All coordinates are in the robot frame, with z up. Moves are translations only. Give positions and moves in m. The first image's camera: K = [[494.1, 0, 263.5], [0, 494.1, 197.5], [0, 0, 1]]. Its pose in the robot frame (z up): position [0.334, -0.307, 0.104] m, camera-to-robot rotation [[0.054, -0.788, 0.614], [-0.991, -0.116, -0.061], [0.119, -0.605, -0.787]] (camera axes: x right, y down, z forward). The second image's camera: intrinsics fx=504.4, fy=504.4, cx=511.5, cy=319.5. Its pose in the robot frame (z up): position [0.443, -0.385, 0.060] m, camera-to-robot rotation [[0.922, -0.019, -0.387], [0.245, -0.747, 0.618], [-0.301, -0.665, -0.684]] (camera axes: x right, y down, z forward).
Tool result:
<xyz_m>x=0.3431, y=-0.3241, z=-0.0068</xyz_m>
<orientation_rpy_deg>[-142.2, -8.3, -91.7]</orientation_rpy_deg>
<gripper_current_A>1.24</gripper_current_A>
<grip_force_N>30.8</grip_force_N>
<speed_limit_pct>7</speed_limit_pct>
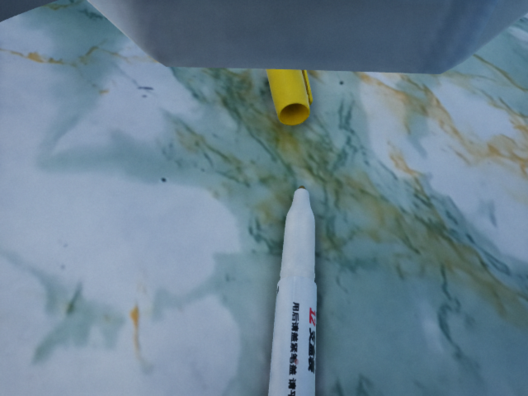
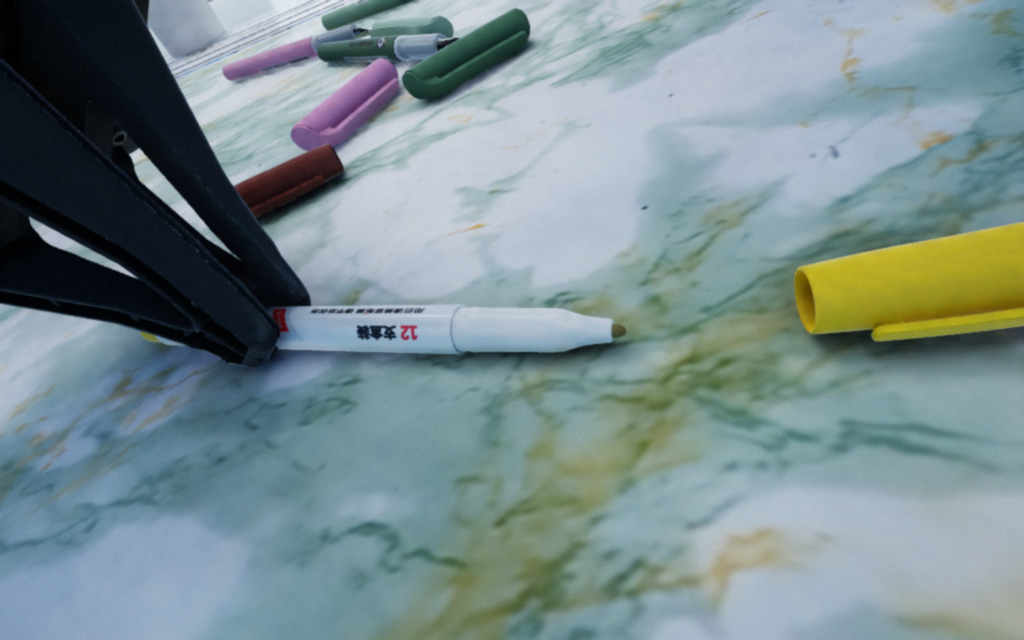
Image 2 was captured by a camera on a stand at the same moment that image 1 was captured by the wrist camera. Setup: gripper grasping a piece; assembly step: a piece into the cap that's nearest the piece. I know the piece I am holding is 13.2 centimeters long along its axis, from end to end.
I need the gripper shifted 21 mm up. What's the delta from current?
x=0.0000, y=0.0000, z=0.0210
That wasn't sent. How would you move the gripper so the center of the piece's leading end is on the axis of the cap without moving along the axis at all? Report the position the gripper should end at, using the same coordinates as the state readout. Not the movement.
x=0.3434, y=-0.3259, z=-0.0042
